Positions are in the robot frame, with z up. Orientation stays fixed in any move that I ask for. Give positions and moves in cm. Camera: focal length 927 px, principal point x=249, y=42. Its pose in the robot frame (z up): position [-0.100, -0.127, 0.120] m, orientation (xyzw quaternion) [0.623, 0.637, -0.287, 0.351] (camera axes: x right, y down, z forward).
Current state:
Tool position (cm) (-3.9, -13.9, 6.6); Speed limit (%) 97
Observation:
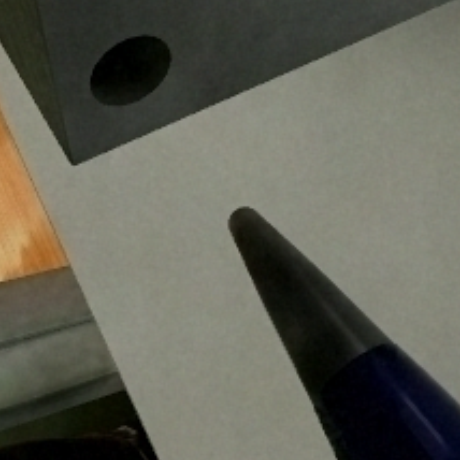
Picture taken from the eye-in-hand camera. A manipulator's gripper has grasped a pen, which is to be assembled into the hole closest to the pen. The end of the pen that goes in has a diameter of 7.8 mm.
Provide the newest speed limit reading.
97%
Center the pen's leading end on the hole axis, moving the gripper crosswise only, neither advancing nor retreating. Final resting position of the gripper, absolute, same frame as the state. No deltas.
(-4.1, -13.8, 6.8)
